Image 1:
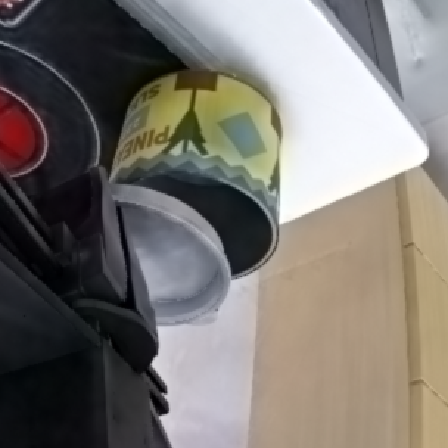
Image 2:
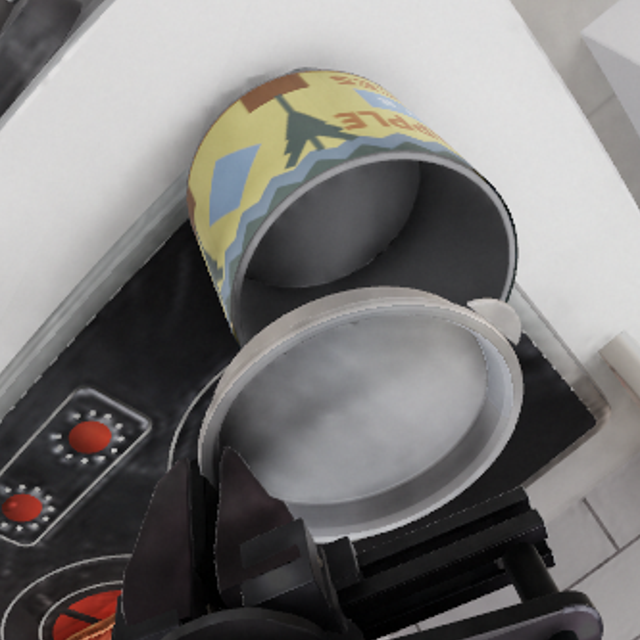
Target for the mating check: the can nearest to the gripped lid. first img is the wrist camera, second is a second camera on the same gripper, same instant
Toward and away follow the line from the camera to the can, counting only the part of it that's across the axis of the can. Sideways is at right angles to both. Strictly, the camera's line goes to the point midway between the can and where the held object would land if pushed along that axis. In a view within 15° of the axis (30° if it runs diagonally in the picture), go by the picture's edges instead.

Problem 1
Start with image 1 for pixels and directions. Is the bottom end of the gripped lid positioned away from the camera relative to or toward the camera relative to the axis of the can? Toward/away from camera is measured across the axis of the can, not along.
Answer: Toward

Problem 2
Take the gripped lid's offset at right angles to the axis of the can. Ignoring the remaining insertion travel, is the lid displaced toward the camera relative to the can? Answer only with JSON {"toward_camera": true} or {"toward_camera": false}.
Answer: {"toward_camera": true}

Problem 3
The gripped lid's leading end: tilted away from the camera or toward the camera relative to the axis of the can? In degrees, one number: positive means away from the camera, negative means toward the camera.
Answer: 1.8

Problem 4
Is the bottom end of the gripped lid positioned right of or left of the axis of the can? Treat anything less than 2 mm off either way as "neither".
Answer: Left
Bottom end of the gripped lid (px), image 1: [136, 246]
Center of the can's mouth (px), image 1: [188, 232]
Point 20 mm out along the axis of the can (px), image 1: [180, 279]
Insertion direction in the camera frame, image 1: [0.22, -0.80, 0.56]
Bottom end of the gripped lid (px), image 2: [354, 405]
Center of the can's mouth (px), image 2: [381, 291]
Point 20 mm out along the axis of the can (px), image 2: [419, 348]
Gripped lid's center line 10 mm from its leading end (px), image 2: [368, 441]
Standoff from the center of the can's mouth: 16.2 mm
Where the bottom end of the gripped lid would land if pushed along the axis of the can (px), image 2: [329, 356]
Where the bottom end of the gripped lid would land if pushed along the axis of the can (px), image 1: [144, 208]
